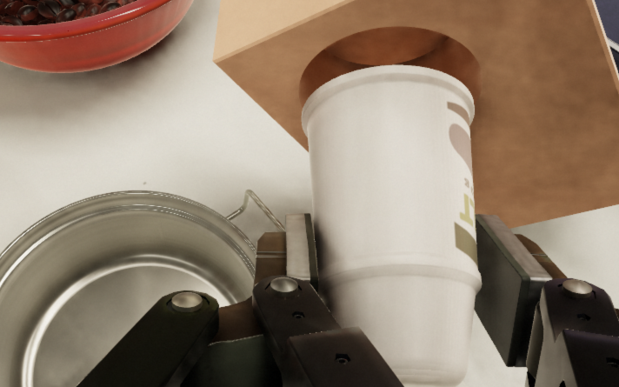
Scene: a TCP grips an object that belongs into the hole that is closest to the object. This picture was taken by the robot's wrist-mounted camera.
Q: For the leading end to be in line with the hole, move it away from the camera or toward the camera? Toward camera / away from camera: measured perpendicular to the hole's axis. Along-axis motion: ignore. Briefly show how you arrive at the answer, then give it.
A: Leading end at (385, 113), hole at (388, 92)
Gap along the axis ≈ 6.5 mm
Pushed straight in, it lands at (384, 95)
Its miss has a component of 2.4 px away from the camera
Scale that way ≈ 2.34 px/mm
Offset = 2.4 / 2.34 = 1.0 mm
Answer: toward
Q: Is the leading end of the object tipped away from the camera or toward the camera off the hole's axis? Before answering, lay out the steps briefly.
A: Leading end at (385, 113)
50 mm back along its center line: (397, 293)
If it were straight, that would be at (394, 285)
The difference has a component of 10.1 px away from the camera
At about 1.68 px/mm, that's 10.1 / 1.68 = 6.0 mm
Its back end leans asin(6.0 / 50) = 7° that way, so its leading end points toward the camera
Answer: toward
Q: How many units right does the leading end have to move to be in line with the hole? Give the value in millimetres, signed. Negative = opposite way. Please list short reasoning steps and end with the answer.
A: Leading end at (385, 113), hole at (388, 92)
Gap along the axis ≈ 6.5 mm
Pushed straight in, it lands at (384, 95)
Its miss has a component of 3.9 px left
Scale that way ≈ 3.68 px/mm
Offset = 3.9 / 3.68 = 1.1 mm
Answer: 1.1
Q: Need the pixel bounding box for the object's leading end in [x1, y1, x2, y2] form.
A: [301, 63, 473, 153]
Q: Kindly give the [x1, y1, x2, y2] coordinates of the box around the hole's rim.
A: [298, 26, 482, 145]
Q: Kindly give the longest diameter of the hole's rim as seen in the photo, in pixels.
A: 185 px
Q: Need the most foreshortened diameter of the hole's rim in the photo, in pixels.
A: 117 px
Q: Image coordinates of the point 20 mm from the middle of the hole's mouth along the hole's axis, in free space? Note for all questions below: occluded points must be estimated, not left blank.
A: (391, 152)
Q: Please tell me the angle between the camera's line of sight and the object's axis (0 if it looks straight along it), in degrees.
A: 59°
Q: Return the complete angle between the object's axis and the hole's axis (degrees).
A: 7°
